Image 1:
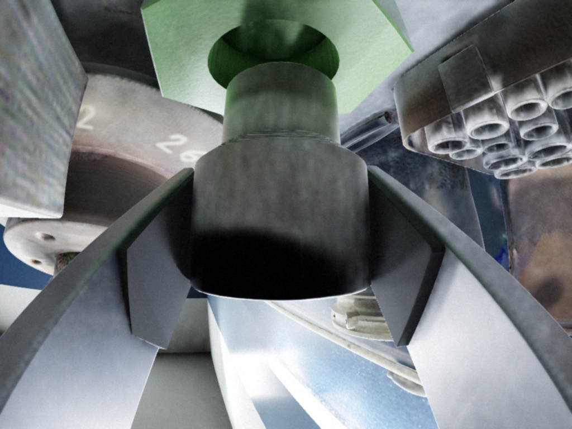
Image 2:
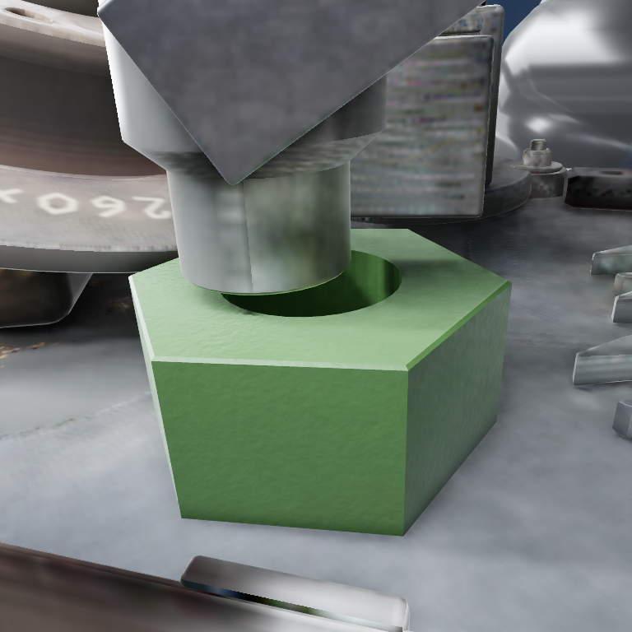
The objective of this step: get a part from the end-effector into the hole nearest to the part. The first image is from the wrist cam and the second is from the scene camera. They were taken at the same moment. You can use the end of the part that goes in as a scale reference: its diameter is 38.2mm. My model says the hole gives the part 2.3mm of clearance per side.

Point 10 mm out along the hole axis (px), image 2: (308, 237)
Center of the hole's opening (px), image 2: (310, 277)
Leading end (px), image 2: (266, 264)
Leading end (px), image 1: (281, 94)
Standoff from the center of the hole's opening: 4.9 mm
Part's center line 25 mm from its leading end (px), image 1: (280, 160)
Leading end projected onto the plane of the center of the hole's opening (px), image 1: (281, 83)
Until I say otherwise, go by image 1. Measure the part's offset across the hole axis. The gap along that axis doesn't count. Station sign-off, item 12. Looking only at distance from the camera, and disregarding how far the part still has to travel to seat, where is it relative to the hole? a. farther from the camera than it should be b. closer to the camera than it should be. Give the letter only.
a
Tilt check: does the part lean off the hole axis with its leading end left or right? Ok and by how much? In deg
1° right
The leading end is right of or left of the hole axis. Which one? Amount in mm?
2.5 mm right
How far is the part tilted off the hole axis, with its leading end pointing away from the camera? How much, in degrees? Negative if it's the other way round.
0
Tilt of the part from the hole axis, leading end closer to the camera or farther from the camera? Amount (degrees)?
0°
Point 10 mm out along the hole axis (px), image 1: (273, 91)
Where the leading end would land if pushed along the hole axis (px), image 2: (268, 284)
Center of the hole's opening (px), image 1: (273, 66)
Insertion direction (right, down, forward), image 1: [-0.02, -0.99, 0.13]
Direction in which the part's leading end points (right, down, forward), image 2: [0.04, 0.91, 0.41]
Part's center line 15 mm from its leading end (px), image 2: (261, 199)
